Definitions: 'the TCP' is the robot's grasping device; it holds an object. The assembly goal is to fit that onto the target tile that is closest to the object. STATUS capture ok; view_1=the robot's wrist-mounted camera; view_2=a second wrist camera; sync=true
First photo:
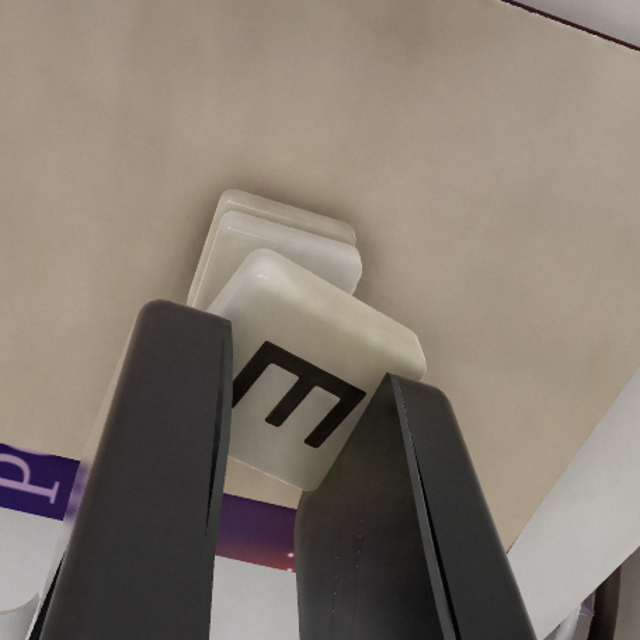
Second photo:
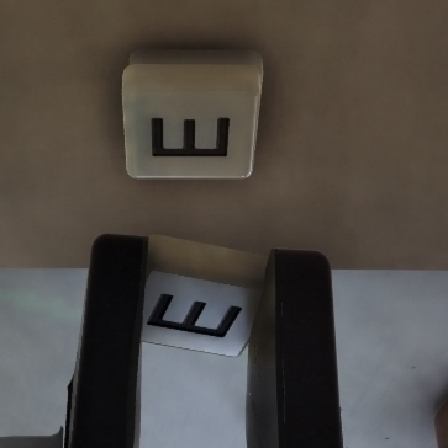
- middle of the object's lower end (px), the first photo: (286, 360)
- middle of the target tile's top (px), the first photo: (271, 307)
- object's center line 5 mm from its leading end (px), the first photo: (288, 396)
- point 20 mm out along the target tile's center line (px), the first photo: (269, 416)
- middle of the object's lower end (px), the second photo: (197, 285)
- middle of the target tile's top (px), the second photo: (190, 137)
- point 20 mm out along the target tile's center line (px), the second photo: (192, 247)
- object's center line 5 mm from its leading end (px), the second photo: (196, 315)
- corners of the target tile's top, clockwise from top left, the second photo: (120, 87), (262, 88), (252, 182), (126, 181)
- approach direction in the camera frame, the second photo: [0.00, -0.79, 0.62]
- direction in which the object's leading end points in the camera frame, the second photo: [0.03, -0.79, 0.61]
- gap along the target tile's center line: 20.7 mm
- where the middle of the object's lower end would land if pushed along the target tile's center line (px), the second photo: (195, 173)
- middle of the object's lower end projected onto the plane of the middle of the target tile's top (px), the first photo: (284, 256)

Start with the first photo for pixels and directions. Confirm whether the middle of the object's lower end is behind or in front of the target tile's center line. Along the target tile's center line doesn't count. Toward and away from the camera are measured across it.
in front

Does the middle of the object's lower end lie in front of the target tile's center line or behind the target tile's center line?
in front

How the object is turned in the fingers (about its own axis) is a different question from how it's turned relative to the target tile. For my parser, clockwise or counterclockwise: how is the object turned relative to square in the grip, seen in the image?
clockwise

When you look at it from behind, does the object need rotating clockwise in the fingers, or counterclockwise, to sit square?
counterclockwise

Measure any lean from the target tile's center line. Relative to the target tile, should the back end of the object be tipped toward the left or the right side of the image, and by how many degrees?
Toward the left side, 2 degrees

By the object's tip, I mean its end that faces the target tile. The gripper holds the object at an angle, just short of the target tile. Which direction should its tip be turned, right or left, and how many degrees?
Right, 2 degrees

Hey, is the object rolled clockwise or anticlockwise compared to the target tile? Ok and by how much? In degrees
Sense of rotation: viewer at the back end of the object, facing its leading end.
clockwise, 16°

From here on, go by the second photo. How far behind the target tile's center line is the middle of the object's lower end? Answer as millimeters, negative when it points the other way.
7.8

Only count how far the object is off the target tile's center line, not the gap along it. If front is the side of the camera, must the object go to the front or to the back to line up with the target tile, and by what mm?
To the front, 7.8 mm.
